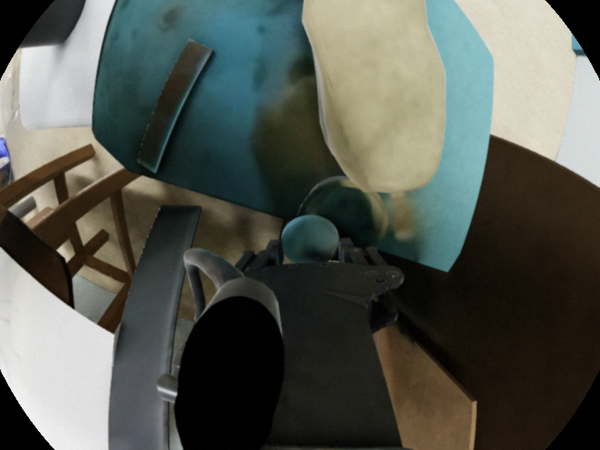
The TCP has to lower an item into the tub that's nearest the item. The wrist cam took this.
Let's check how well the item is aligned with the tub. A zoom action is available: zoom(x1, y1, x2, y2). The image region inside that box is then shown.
zoom(200, 120, 420, 340)
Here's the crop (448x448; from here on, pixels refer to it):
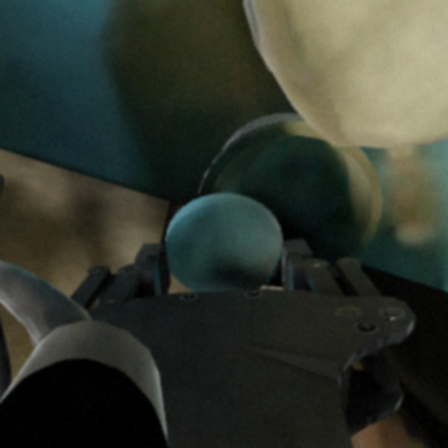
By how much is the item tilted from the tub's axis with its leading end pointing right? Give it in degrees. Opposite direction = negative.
-1
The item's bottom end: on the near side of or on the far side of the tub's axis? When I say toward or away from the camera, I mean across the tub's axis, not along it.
far side
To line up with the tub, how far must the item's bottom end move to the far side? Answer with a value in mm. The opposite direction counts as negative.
-6.2
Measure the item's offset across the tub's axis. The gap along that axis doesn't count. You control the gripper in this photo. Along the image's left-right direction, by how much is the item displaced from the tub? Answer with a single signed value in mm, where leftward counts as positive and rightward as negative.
+26.3 mm
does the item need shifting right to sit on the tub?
yes
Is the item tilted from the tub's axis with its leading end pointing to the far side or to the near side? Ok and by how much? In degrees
3° to the near side
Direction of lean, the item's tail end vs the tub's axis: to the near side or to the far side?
far side
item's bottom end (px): (224, 239)
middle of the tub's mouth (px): (291, 214)
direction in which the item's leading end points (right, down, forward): [0.03, -0.56, 0.83]
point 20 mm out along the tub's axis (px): (297, 244)
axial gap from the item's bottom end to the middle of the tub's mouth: 4.1 mm
